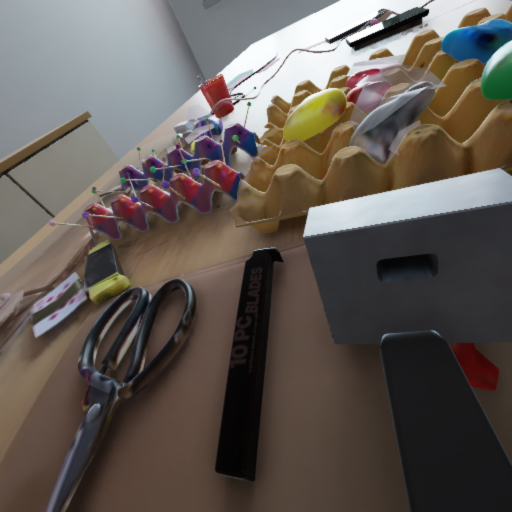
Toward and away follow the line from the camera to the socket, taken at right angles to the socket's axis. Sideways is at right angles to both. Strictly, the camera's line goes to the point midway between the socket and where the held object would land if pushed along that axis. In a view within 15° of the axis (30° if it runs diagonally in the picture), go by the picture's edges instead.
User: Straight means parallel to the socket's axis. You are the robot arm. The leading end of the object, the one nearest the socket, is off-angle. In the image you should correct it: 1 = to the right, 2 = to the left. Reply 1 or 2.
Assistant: 1
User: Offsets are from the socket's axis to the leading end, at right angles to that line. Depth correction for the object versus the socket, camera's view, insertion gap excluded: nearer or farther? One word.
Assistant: nearer
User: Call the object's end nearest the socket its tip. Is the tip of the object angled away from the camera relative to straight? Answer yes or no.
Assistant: yes
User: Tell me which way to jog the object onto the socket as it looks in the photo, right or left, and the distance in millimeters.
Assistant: Right, 4 millimeters
